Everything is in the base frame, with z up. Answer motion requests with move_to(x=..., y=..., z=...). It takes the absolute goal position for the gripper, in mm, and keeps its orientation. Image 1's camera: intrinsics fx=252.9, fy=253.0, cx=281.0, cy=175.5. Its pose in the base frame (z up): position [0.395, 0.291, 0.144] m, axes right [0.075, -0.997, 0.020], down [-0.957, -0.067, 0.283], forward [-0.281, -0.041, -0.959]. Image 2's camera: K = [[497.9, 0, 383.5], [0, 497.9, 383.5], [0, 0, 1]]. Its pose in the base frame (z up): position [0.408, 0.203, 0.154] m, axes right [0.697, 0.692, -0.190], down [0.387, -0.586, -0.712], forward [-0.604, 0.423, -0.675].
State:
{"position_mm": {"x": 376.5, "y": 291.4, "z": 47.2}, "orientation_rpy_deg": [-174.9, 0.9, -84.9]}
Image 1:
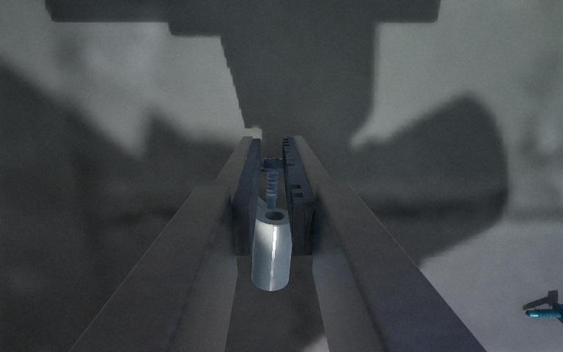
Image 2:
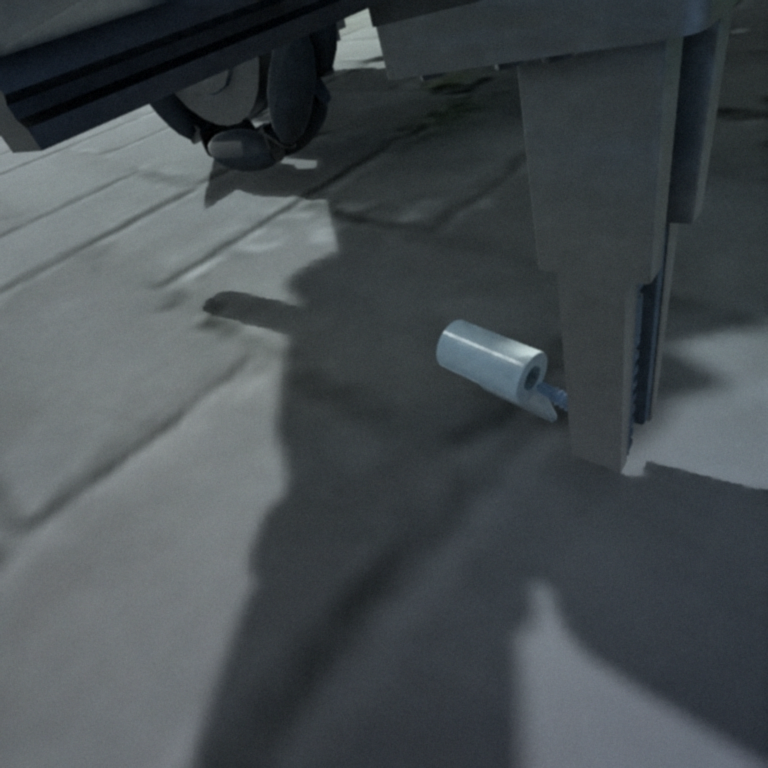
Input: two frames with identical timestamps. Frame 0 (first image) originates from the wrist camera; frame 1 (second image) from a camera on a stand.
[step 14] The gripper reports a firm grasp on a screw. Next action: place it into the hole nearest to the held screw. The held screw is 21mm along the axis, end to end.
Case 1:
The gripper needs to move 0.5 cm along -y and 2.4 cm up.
move_to(x=376.5, y=286.4, z=71.2)
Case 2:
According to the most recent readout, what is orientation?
[-174.9, 0.9, -84.9]
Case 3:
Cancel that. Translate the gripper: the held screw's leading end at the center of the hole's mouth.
move_to(x=376.5, y=289.8, z=51.0)
